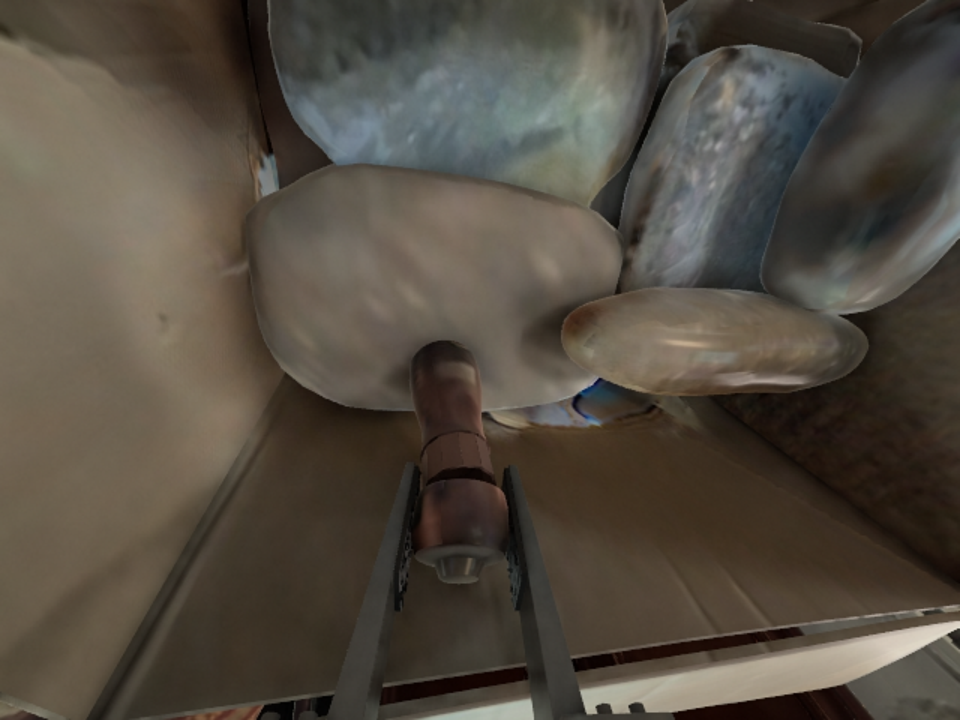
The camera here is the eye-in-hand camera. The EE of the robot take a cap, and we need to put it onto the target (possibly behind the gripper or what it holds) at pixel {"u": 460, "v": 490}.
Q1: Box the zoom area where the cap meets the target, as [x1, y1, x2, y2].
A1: [350, 400, 560, 610]
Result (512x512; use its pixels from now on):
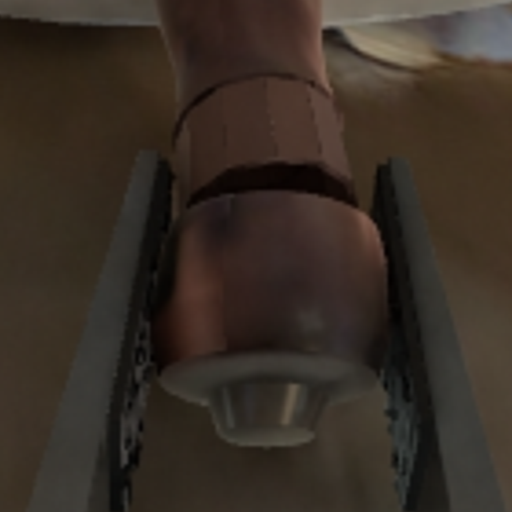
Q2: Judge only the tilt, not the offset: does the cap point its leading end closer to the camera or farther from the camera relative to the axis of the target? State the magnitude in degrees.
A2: 12.4° closer
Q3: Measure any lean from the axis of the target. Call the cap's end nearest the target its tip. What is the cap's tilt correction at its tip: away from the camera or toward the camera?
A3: The tip needs 12.4° away from the camera.
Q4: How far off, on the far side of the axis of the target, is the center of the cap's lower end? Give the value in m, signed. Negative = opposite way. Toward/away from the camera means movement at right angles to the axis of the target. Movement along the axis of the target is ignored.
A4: -0.002
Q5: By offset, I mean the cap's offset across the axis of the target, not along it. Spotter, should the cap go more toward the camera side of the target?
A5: No
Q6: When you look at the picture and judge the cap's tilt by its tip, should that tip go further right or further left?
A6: The tip should go further left.
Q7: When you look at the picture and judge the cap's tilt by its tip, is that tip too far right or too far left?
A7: The tip is too far right.
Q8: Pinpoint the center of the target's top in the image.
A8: (271, 219)
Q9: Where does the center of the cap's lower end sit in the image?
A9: (273, 238)
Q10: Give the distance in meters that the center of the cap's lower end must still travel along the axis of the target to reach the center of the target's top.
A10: 0.006 m
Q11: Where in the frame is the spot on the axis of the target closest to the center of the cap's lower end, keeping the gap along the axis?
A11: (275, 246)
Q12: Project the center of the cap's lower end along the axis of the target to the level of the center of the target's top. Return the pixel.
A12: (269, 211)
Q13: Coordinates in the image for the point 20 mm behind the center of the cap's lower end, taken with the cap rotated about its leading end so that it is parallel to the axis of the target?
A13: (288, 347)
